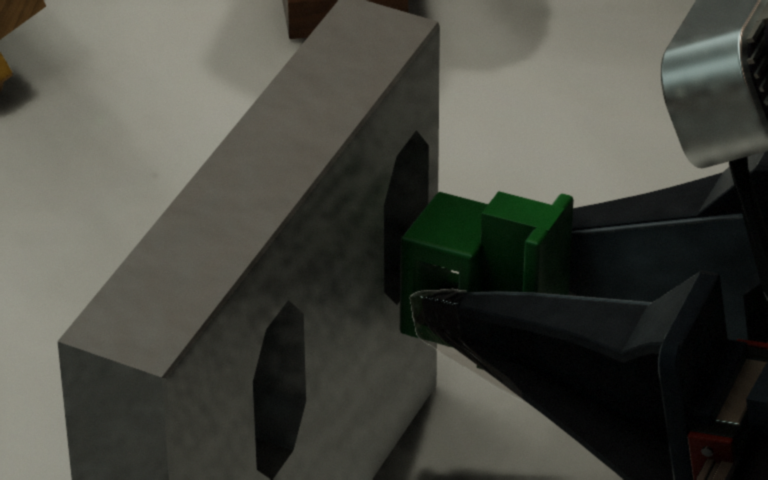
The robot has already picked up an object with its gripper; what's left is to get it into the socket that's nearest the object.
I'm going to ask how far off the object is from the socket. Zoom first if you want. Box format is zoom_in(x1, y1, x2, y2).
zoom_in(320, 30, 690, 400)
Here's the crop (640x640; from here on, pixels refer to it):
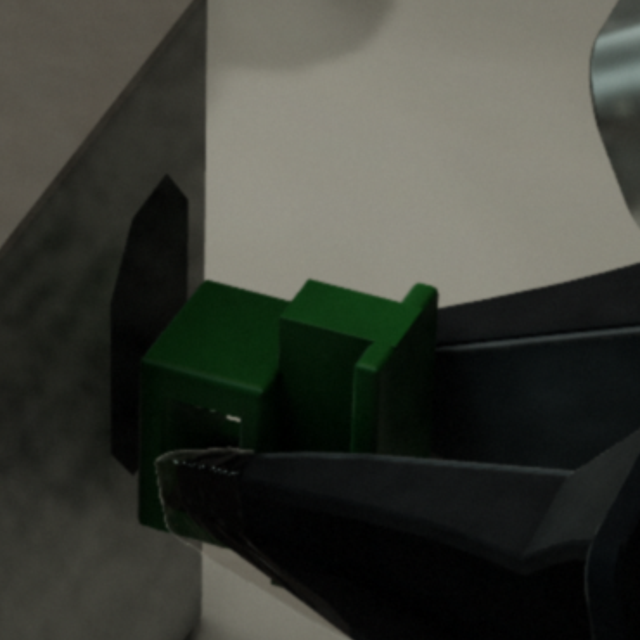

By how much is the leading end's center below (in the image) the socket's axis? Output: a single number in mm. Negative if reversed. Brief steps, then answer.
Leading end at (168, 401), socket at (149, 327)
Gap along the axis ≈ 4.3 mm
Pushed straight in, it lands at (139, 391)
Its miss has a component of 64.7 px down in the image
Scale that way ≈ 7.46 px/mm
Offset = 64.7 / 7.46 = 8.7 mm
Final answer: 8.7

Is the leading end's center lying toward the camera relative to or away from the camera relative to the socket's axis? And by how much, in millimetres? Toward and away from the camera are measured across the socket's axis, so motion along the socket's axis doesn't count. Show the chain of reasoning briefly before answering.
Leading end at (168, 401), socket at (149, 327)
Gap along the axis ≈ 4.3 mm
Pushed straight in, it lands at (139, 391)
Its miss has a component of 10.0 px away from the camera
Scale that way ≈ 2.43 px/mm
Offset = 10.0 / 2.43 = 4.1 mm
Final answer: away, 4.1 mm

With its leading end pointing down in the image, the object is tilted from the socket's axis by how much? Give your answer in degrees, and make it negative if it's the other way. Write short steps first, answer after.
Leading end at (168, 401)
20 mm back along its center line: (306, 438)
If it were straight, that would be at (304, 444)
The difference has a component of 7.0 px up in the image
At about 7.52 px/mm, that's 7.0 / 7.52 = 0.9 mm
Its tail end leans asin(0.9 / 20) = 3° that way, so its leading end points down in the image
Final answer: 3

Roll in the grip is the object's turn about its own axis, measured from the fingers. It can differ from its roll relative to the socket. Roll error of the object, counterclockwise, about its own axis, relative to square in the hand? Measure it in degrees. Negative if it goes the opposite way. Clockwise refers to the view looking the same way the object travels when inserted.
-7

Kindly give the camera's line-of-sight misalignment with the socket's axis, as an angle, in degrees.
71 degrees

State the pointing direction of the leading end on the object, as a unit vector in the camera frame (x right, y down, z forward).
[-0.91, -0.24, 0.33]
